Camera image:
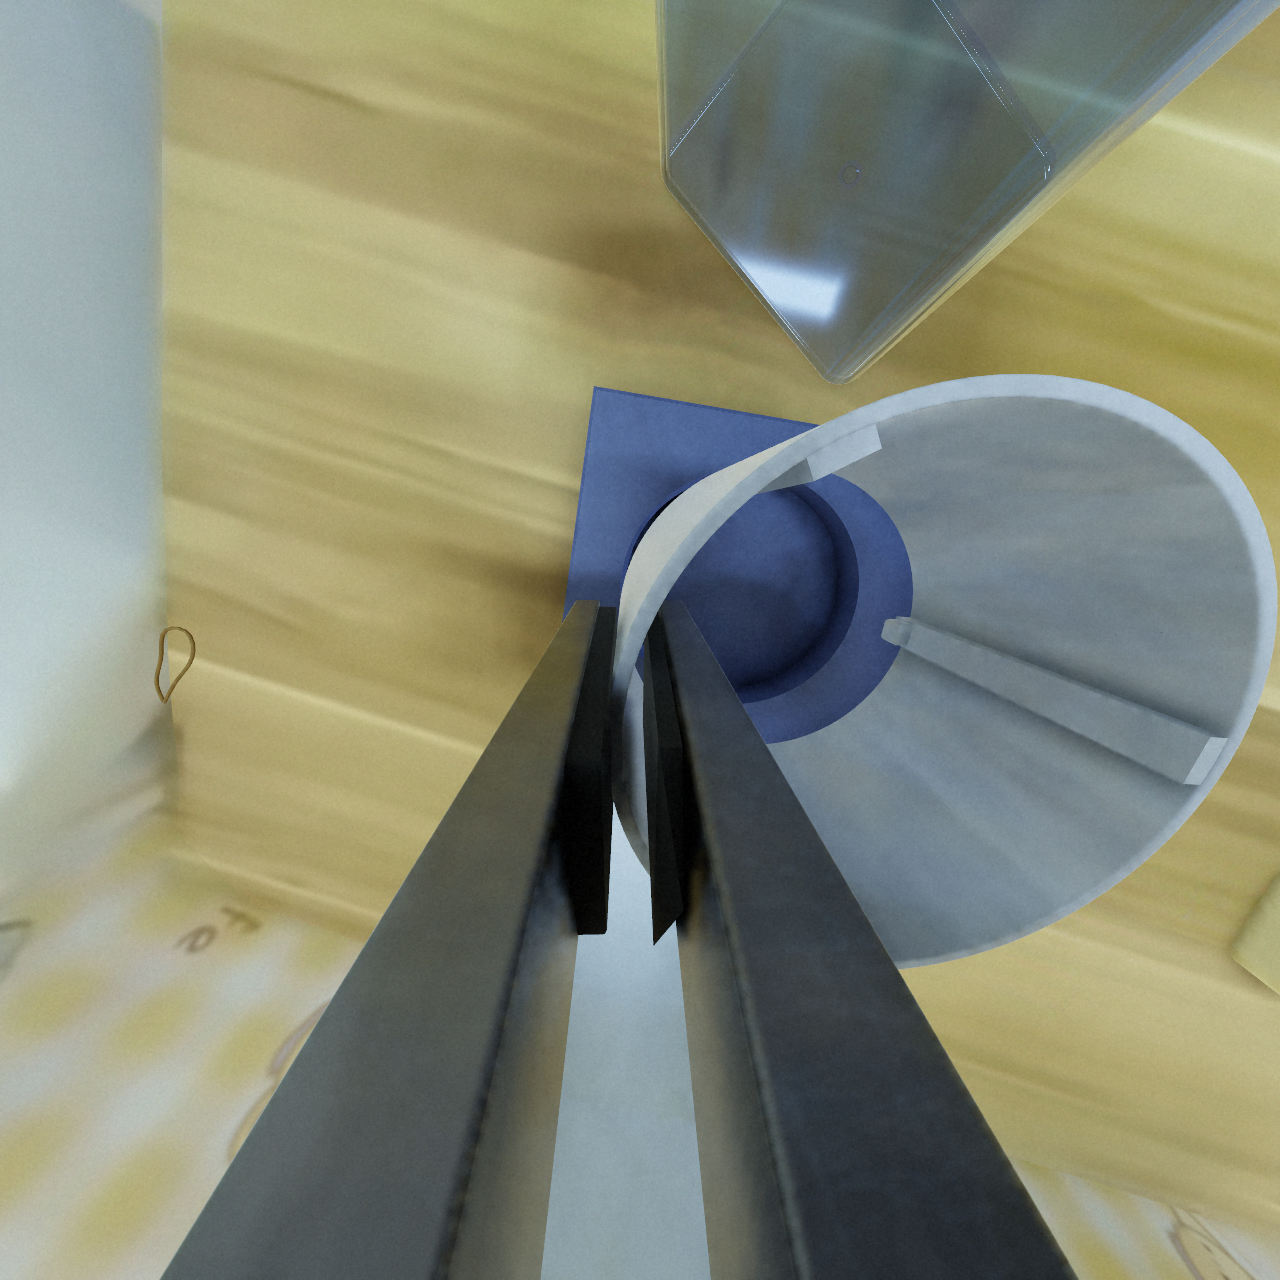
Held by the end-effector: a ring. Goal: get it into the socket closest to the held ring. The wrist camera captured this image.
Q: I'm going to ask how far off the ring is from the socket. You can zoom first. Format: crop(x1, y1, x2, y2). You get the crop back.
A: crop(430, 190, 1000, 760)
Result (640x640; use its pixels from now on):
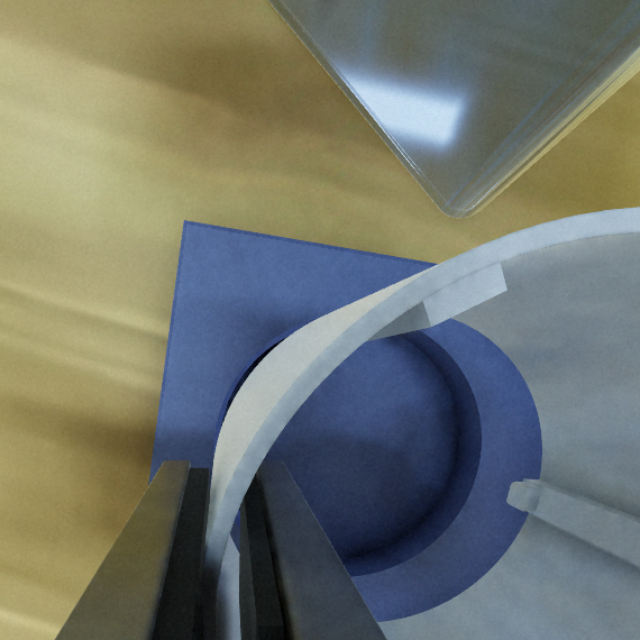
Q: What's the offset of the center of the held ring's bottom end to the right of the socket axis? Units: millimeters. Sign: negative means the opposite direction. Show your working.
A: Leading end at (380, 482), socket at (344, 454)
Gap along the axis ≈ 35.8 mm
Pushed straight in, it lands at (355, 462)
Its miss has a component of 11.4 px to the right
Scale that way ≈ 3.16 px/mm
Offset = 11.4 / 3.16 = 3.6 mm
Final answer: 3.6
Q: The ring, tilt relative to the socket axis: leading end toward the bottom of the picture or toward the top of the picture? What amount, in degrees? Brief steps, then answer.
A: Leading end at (380, 482)
50 mm back along its center line: (498, 575)
If it were straight, that would be at (465, 549)
The difference has a component of 26.4 px toward the bottom of the picture
At about 6.86 px/mm, that's 26.4 / 6.86 = 3.8 mm
Its rear end leans asin(3.8 / 50) = 4° that way, so its leading end points toward the top of the picture
Final answer: up, 4°
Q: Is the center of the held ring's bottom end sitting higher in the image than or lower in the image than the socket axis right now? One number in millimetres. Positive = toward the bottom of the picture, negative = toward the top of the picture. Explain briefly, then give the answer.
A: Leading end at (380, 482), socket at (344, 454)
Gap along the axis ≈ 35.8 mm
Pushed straight in, it lands at (355, 462)
Its miss has a component of 8.4 px toward the bottom of the picture
Scale that way ≈ 3.1 px/mm
Offset = 8.4 / 3.1 = 2.7 mm
Final answer: 2.7
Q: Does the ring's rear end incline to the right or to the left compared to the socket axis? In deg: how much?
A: right, 6°
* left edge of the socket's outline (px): (213, 452)
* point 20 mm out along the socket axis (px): (355, 462)
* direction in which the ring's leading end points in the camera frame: [-0.02, -0.31, 0.95]
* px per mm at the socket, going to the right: 3.2
